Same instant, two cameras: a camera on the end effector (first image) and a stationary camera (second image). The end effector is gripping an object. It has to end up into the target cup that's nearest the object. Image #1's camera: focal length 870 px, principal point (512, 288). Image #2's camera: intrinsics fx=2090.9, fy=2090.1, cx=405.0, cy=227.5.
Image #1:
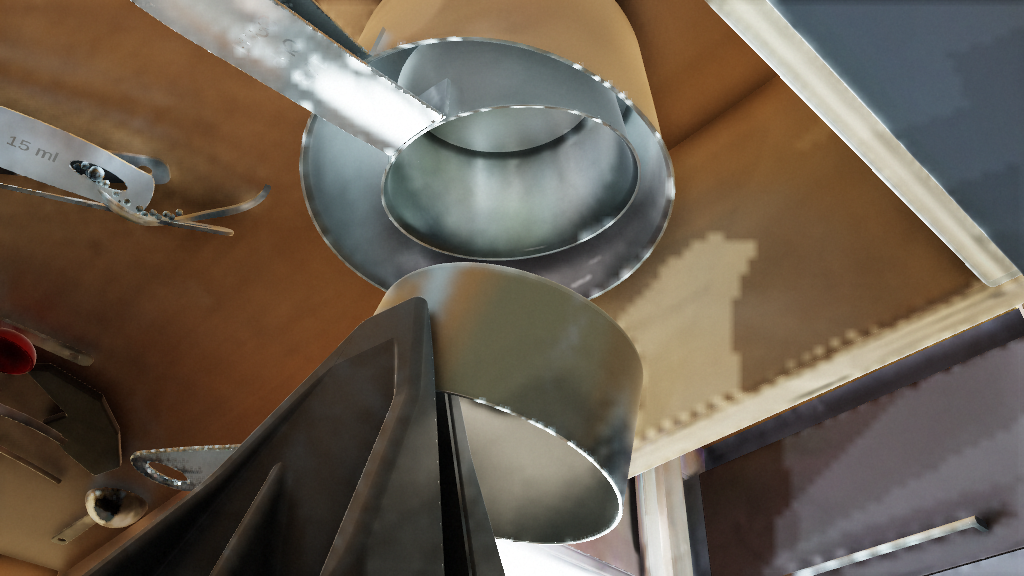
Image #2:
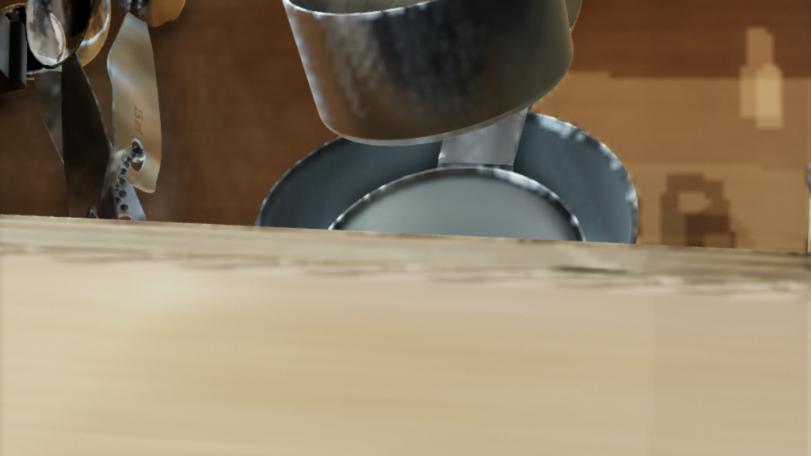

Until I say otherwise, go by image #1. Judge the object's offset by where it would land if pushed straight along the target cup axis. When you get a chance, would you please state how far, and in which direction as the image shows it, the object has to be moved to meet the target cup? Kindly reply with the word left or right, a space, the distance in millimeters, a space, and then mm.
left 6.0 mm
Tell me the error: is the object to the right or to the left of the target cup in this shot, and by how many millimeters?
To the right, 6.0 millimeters
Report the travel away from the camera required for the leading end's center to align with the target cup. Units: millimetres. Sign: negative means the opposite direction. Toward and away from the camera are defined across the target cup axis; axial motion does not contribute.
-1.8
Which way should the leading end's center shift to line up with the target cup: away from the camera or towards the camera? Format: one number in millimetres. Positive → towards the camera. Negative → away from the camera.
+1.8
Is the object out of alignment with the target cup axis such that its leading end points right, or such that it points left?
right
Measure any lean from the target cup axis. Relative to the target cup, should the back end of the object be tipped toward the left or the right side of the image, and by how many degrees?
Toward the right side, 12.9 degrees
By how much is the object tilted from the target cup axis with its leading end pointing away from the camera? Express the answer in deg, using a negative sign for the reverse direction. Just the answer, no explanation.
-2.2
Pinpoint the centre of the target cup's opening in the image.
(488, 196)
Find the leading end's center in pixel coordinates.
(510, 344)
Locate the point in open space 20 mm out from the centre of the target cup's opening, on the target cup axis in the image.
(484, 262)
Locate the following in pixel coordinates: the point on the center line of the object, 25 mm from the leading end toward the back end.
(475, 453)
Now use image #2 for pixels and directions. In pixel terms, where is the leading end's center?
(445, 87)
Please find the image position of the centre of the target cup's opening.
(451, 223)
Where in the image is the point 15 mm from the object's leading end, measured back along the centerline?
(429, 21)
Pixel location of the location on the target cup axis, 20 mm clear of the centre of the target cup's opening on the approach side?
(444, 149)
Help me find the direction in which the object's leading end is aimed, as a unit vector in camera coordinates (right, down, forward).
[0.23, 0.86, 0.47]
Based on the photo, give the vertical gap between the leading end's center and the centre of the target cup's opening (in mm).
40.0 mm
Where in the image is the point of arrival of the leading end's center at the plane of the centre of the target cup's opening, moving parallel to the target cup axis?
(458, 240)
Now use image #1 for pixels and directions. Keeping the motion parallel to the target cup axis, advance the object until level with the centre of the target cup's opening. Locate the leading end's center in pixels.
(514, 203)
